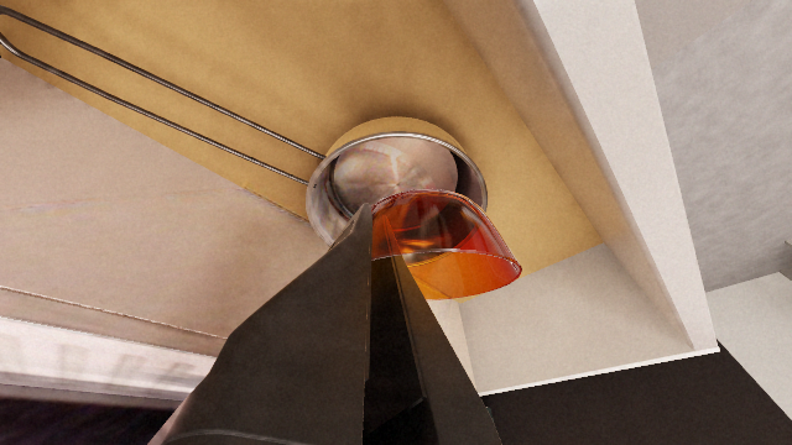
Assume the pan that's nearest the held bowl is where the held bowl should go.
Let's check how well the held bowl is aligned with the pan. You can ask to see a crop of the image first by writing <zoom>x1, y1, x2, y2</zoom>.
<zoom>240, 0, 660, 420</zoom>
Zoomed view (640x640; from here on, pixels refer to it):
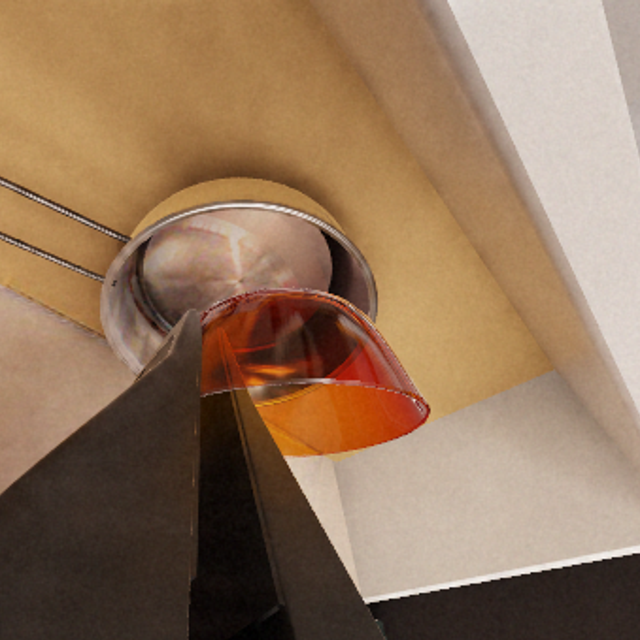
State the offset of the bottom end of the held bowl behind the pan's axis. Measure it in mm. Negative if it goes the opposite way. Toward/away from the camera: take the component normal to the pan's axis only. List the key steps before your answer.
Leading end at (274, 330), pan at (239, 332)
Gap along the axis ≈ 10.3 mm
Pushed straight in, it lands at (271, 310)
Its miss has a component of 19.4 px toward the viewer
Scale that way ≈ 2.06 px/mm
Offset = 19.4 / 2.06 = 9.4 mm
Answer: -9.4
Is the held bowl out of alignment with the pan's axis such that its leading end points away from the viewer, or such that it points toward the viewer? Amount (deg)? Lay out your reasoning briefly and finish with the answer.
Leading end at (274, 330)
30 mm back along its center line: (281, 420)
If it were straight, that would be at (284, 406)
The difference has a component of 16.8 px away from the viewer
At about 1.99 px/mm, that's 16.8 / 1.99 = 8.4 mm
Its back end leans asin(8.4 / 30) = 16° that way, so its leading end points toward the viewer
Answer: Toward, 16°
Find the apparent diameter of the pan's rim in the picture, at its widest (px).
264 px
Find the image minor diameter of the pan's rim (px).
194 px
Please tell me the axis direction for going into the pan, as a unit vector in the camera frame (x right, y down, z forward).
[-0.02, -0.71, 0.71]
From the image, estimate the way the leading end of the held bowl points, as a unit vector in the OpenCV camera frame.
[-0.02, -0.88, 0.48]
